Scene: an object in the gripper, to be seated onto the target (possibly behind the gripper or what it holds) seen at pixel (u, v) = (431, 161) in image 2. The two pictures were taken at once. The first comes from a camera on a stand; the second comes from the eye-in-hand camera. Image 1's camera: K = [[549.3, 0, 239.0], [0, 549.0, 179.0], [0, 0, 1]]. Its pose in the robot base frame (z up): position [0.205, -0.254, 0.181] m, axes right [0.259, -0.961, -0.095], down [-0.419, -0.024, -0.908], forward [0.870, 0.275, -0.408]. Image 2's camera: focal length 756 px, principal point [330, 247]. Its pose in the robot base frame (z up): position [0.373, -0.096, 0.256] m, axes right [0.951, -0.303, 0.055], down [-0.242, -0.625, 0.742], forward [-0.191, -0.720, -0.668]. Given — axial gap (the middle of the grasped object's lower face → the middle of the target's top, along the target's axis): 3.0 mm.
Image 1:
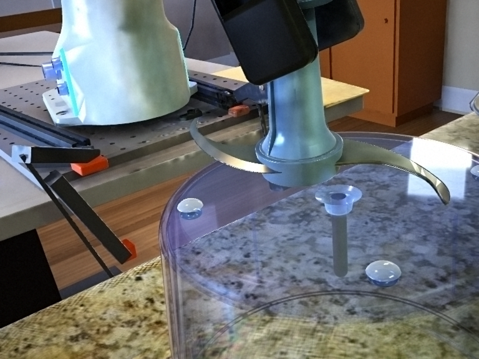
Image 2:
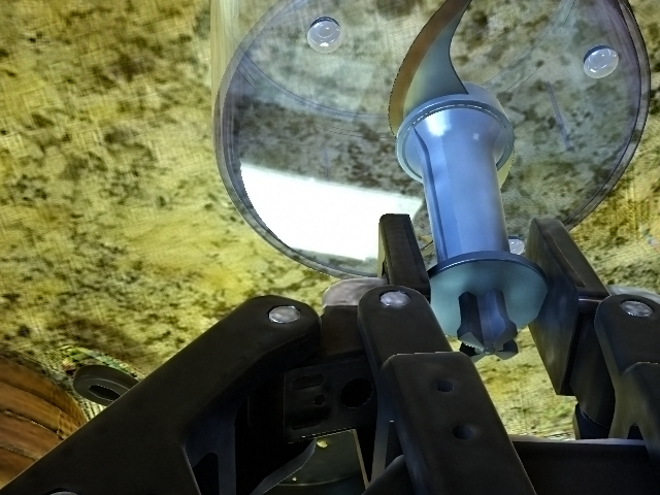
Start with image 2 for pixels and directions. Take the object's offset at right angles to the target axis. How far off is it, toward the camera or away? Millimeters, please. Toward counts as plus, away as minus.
+14.1 mm

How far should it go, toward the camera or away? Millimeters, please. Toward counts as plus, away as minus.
-14.1 mm

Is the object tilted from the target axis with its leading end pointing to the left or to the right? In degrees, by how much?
right, 3.1°

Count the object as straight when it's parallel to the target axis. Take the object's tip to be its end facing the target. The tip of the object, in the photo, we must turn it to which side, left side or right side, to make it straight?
left
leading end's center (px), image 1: [300, 169]
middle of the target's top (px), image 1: [340, 187]
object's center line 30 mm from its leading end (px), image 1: [294, 83]
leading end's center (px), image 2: [450, 122]
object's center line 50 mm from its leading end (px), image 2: [476, 275]
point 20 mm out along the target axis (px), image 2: [443, 213]
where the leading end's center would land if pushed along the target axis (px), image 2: [448, 114]
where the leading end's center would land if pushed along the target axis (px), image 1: [301, 177]
